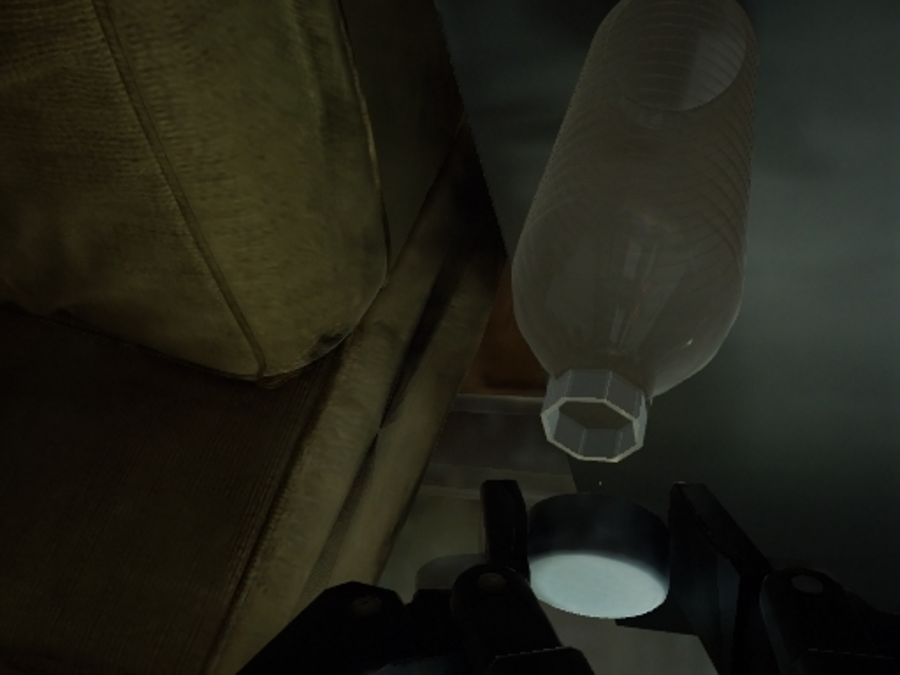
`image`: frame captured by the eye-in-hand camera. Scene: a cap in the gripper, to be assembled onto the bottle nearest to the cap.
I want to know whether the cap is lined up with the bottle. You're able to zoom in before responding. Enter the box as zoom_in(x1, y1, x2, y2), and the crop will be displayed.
zoom_in(450, 330, 740, 620)
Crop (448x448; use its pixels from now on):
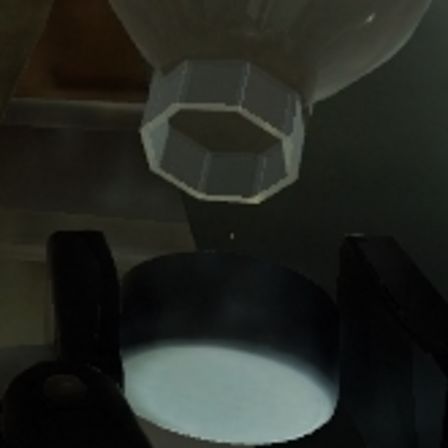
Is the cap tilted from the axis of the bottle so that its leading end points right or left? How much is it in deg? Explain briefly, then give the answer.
Leading end at (225, 308)
10 mm back along its center line: (218, 376)
If it were straight, that would be at (214, 373)
The difference has a component of 5.0 px right
At about 7.89 px/mm, that's 5.0 / 7.89 = 0.6 mm
Its rear end leans asin(0.6 / 10) = 3° that way, so its leading end points left
=> Left, 3°
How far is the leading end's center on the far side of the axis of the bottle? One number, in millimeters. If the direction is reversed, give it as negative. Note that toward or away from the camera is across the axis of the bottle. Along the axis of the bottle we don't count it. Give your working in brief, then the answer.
Leading end at (225, 308), bottle at (217, 154)
Gap along the axis ≈ 27.6 mm
Pushed straight on, it lands at (253, 151)
Its miss has a component of 10.2 px toward the camera
Scale that way ≈ 4.14 px/mm
Offset = 10.2 / 4.14 = 2.5 mm
=> -2.5
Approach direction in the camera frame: [0.27, -0.69, 0.67]
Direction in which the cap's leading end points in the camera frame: [0.21, -0.74, 0.64]
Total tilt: 5°
